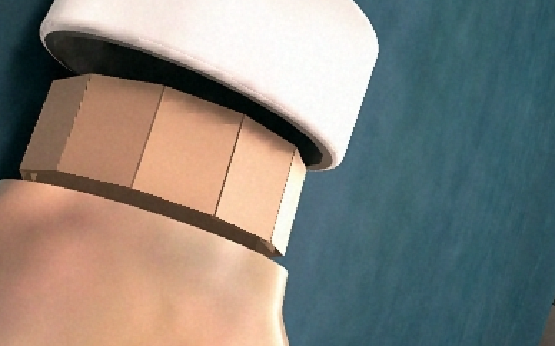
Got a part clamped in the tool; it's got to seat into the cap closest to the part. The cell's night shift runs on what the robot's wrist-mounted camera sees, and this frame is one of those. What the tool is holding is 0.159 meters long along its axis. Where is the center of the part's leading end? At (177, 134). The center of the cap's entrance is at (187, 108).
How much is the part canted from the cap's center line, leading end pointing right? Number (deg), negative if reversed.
-5.6

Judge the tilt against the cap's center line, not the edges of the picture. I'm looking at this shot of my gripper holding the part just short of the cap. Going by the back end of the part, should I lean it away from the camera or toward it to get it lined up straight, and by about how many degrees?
Away from the camera, 6.6°

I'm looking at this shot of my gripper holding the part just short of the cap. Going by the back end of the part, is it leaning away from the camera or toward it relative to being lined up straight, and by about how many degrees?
Toward the camera, 6.6°

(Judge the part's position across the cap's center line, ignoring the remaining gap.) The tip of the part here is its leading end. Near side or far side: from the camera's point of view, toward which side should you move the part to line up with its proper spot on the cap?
Near side

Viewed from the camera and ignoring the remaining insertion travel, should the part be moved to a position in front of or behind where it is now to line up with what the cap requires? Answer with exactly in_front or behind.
in_front
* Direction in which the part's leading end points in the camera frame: [0.28, -0.93, 0.25]
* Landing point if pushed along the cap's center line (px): (186, 113)
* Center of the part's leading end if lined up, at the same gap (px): (177, 130)
